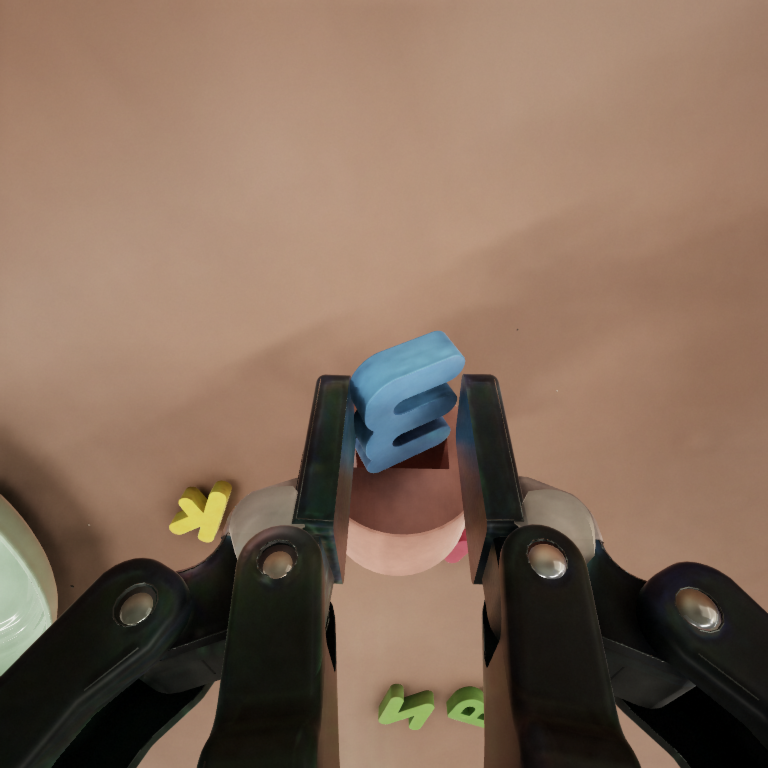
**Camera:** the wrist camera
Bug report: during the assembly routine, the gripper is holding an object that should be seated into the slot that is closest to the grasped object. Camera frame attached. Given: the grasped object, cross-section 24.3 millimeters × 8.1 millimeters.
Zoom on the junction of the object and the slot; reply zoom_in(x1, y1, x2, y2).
zoom_in(340, 330, 510, 500)
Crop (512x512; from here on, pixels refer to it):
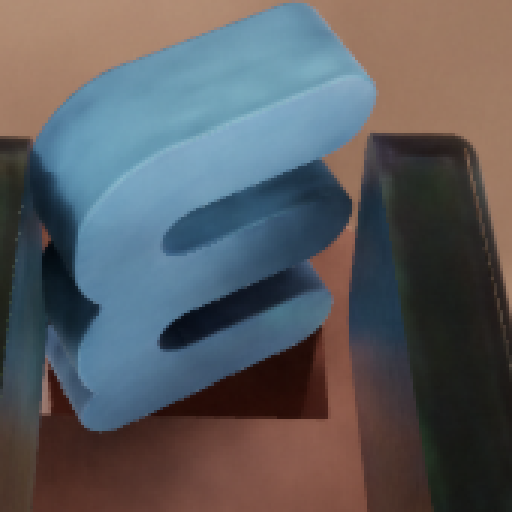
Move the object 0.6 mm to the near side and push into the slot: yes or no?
No. That move goes the wrong way. Roll the object 28° clockwise, as seen from its back end. Shift the object 0.6 mm to the far side. Then guide it straight in.
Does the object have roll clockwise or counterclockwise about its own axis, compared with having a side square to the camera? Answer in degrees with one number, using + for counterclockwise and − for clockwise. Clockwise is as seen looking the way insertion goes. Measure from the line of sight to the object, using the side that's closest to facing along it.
32
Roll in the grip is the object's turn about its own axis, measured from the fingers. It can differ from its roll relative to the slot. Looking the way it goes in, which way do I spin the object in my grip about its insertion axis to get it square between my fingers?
Clockwise
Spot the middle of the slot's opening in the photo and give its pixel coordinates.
(182, 367)
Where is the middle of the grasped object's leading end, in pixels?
(184, 352)
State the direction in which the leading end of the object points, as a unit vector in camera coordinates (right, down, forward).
[-0.01, 0.61, 0.79]
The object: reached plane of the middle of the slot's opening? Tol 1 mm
No
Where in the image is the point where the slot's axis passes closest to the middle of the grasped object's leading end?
(184, 346)
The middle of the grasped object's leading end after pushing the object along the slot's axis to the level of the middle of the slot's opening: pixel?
(182, 373)
